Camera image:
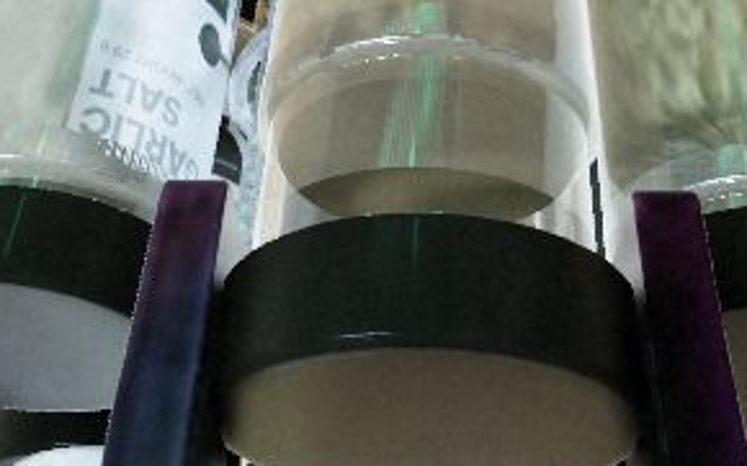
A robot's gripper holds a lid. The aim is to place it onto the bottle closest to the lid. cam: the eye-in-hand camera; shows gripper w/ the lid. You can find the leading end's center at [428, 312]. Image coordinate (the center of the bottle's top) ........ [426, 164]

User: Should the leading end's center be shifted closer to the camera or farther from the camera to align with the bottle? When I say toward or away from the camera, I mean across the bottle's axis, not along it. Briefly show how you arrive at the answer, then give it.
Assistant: Leading end at [428, 312], bottle at [426, 164]
Gap along the axis ≈ 19.5 mm
Pushed straight on, it lands at [431, 154]
Its miss has a component of 9.7 px closer to the camera
Scale that way ≈ 4.33 px/mm
Offset = 9.7 / 4.33 = 2.2 mm
Final answer: farther
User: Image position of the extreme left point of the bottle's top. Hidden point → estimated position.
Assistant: [276, 160]
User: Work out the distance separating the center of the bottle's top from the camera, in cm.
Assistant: 13.8 cm
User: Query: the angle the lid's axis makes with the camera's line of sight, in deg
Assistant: 67
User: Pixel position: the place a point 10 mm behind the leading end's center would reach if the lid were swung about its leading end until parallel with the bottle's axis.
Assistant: [426, 408]
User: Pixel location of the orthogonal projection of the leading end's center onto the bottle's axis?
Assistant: [422, 320]
